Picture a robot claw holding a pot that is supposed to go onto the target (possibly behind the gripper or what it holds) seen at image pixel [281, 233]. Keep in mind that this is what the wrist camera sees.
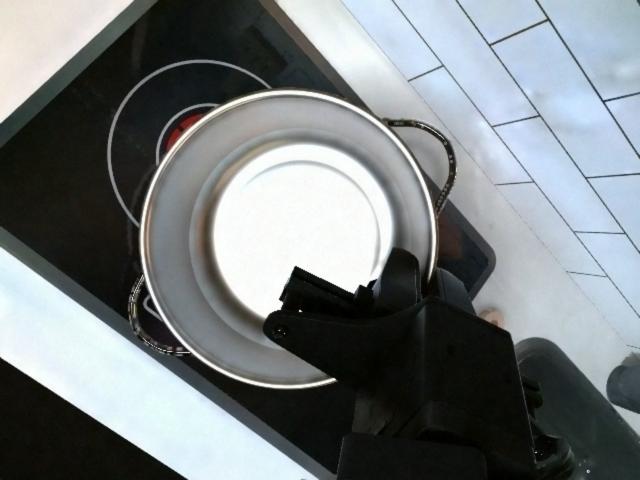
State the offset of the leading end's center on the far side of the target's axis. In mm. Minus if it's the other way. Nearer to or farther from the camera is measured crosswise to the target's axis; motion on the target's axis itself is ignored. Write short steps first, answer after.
Leading end at (300, 239), target at (281, 233)
Gap along the axis ≈ 40.9 mm
Pushed straight on, it lands at (274, 236)
Its miss has a component of 5.7 px closer to the camera
Scale that way ≈ 1.64 px/mm
Offset = 5.7 / 1.64 = 3.5 mm
Answer: -3.5
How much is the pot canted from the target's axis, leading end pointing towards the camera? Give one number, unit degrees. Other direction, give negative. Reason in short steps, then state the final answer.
Leading end at (300, 239)
50 mm back along its center line: (285, 238)
If it were straight, that would be at (344, 245)
The difference has a component of 53.4 px closer to the camera
At about 2.26 px/mm, that's 53.4 / 2.26 = 23.6 mm
Its tail end leans asin(23.6 / 50) = 28° that way, so its leading end points farther from the camera
Answer: -28
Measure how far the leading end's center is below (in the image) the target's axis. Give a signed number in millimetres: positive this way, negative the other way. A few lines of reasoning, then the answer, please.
Leading end at (300, 239), target at (281, 233)
Gap along the axis ≈ 40.9 mm
Pushed straight on, it lands at (274, 236)
Its miss has a component of 3.3 px down in the image
Scale that way ≈ 1.73 px/mm
Offset = 3.3 / 1.73 = 1.9 mm
Answer: 1.9
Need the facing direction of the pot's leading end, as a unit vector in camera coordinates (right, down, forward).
[0.08, 0.01, 1.00]
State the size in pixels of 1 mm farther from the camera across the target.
1.6
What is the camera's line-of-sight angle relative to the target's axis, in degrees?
19
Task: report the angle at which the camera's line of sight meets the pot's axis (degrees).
7
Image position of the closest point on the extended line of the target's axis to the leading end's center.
(307, 236)
